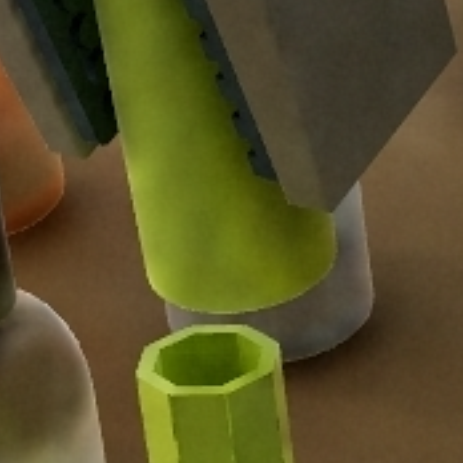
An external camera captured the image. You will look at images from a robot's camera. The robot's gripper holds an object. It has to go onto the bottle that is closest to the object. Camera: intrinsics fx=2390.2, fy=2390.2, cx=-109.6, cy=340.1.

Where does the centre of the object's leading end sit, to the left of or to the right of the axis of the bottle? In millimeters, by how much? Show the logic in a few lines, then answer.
Bottom at (242,267), bottle at (207,358)
Gap along the axis ≈ 6.4 mm
Pushed straight on, it lands at (251,330)
Its miss has a component of 47.9 px to the right
Scale that way ≈ 11.35 px/mm
Offset = 47.9 / 11.35 = 4.2 mm
Final answer: right, 4.2 mm
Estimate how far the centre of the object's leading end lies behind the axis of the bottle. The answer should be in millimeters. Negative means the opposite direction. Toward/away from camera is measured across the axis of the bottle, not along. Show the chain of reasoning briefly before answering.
Bottom at (242,267), bottle at (207,358)
Gap along the axis ≈ 6.4 mm
Pushed straight on, it lands at (251,330)
Its miss has a component of 22.4 px away from the viewer
Scale that way ≈ 5.54 px/mm
Offset = 22.4 / 5.54 = 4.0 mm
Final answer: 4.0
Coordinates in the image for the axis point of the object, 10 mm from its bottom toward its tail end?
(226,168)
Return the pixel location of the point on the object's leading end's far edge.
(235,223)
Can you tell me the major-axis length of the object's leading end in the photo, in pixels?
191 px
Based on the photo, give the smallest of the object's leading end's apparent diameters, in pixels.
92 px
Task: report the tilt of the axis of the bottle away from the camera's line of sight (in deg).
60°
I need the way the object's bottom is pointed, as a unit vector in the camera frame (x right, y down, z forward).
[0.21, 0.84, 0.49]
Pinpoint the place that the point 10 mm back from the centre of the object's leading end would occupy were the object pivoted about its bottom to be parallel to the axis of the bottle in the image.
(228,166)
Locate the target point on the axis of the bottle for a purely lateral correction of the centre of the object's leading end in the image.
(197,296)
